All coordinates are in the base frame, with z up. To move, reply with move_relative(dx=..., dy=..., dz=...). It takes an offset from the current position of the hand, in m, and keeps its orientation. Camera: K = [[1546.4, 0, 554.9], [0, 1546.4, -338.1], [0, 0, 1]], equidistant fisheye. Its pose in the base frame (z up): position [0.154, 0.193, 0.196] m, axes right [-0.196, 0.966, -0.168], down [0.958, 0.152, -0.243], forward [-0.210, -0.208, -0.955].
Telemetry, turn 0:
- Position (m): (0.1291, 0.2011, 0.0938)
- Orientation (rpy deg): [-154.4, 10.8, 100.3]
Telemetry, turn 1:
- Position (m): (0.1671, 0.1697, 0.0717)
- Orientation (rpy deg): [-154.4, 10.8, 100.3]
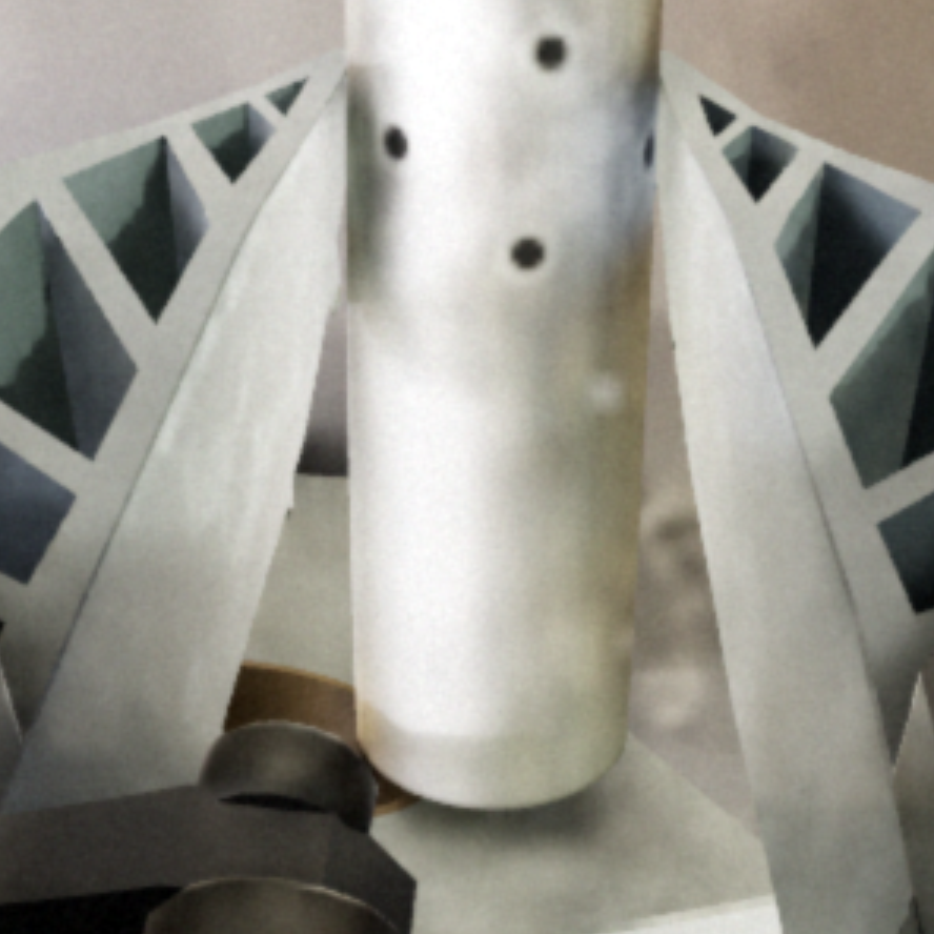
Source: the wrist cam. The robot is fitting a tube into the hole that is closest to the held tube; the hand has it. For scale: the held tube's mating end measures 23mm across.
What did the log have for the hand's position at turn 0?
(0.1291, 0.2011, 0.0938)

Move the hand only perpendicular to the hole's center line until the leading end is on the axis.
move_relative(dx=-0.0004, dy=-0.0168, dz=0.0037)

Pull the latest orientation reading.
[-154.4, 10.8, 100.3]

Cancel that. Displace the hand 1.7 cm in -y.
move_relative(dx=0.0000, dy=-0.0170, dz=0.0000)
